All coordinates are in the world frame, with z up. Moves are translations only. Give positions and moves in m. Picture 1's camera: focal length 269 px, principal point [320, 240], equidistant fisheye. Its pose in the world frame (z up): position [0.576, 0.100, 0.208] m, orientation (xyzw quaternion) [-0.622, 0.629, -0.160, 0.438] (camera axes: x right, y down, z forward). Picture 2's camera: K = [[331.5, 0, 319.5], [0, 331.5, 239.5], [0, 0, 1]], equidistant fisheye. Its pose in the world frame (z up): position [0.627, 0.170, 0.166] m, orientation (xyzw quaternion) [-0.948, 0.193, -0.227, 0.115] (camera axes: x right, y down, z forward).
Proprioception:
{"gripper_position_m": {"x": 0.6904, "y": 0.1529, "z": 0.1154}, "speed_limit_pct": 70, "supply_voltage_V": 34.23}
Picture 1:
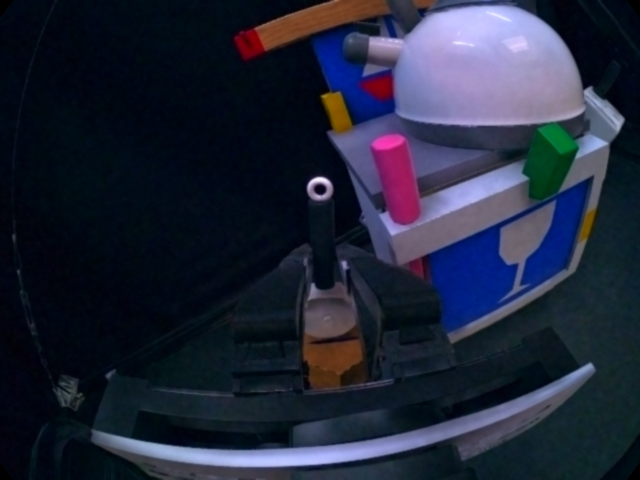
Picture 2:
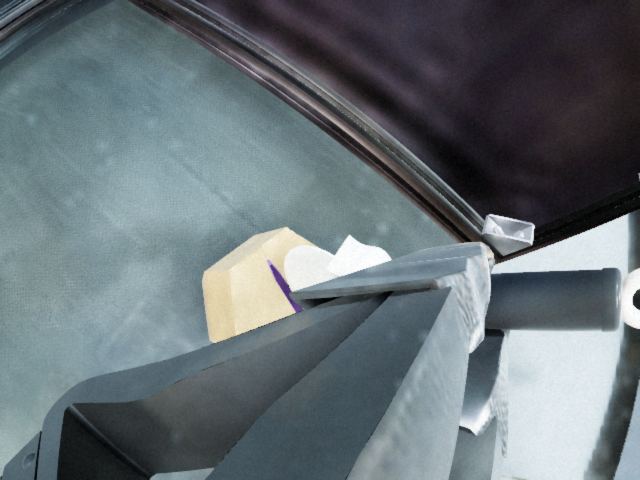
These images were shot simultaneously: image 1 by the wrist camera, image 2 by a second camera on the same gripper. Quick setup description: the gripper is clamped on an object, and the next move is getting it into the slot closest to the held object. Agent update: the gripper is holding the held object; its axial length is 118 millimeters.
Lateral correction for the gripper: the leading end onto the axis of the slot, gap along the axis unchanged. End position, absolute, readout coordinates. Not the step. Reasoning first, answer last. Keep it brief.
Now at {"x": 0.6904, "y": 0.1529, "z": 0.1154}
Move by {"x": 0.0022, "y": -0.0037, "z": -0.0015}
x: 0.6904 + 0.0022 = 0.6926
y: 0.1529 - 0.0037 = 0.1492
z: 0.1154 - 0.0015 = 0.1139
So: {"x": 0.6926, "y": 0.1492, "z": 0.1139}
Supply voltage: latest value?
34.23 V
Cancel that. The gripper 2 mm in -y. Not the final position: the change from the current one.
{"x": 0.0000, "y": -0.0020, "z": 0.0000}
